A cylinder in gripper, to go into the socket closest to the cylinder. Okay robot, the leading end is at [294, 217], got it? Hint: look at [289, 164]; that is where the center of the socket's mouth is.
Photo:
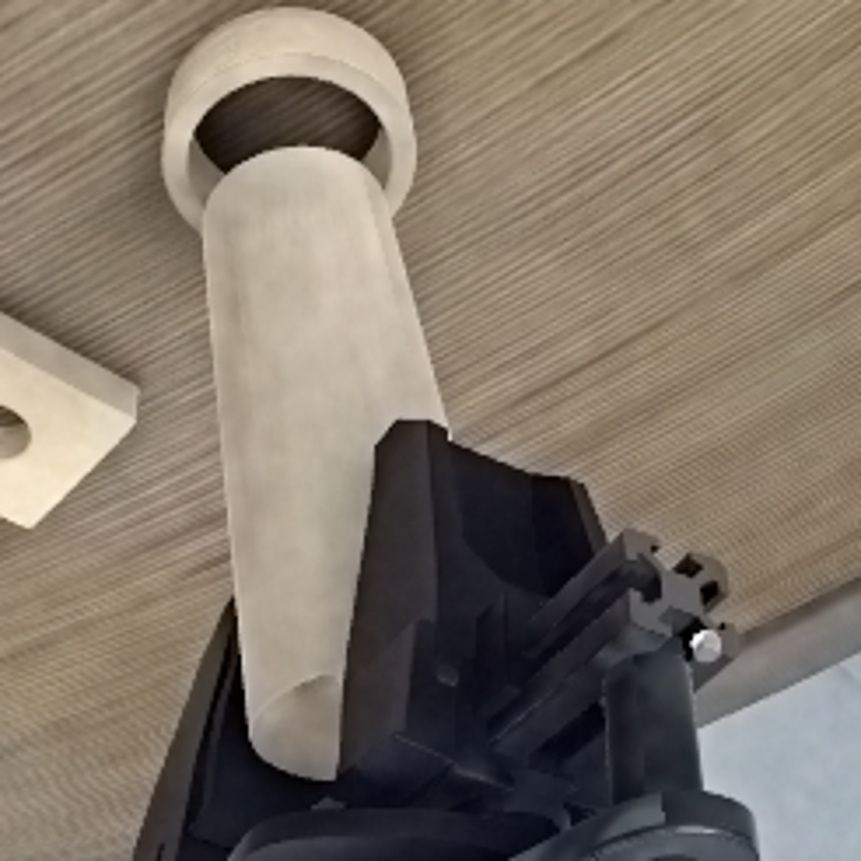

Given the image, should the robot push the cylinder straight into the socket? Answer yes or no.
No. Swing the cylinder's back end 5 deg to the left and 3 deg toward the viewer, pivoting on its leading end. Shift the cylinder 5.6 mm toward the viewer. Then push it straight in.
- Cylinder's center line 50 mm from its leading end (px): [338, 458]
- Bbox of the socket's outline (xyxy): [187, 77, 391, 244]
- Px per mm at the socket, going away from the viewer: 5.1
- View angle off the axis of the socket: 34 deg
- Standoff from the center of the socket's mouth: 6.7 mm
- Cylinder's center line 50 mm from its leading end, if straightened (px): [304, 448]
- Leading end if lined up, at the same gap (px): [290, 189]
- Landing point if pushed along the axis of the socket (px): [292, 193]
